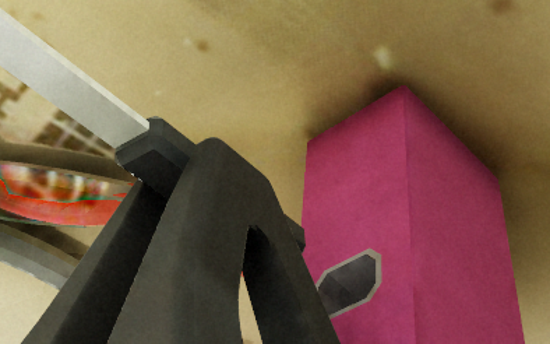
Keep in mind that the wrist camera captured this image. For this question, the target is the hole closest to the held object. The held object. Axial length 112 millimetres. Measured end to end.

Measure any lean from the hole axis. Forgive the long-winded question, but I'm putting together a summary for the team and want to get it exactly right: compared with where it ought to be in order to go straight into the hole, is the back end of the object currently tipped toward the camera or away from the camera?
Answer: Toward

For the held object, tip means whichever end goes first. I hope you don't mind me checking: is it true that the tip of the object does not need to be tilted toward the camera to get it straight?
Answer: No

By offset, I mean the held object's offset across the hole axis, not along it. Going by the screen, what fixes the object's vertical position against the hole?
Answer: Bring it higher

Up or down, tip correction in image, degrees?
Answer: Down 3°
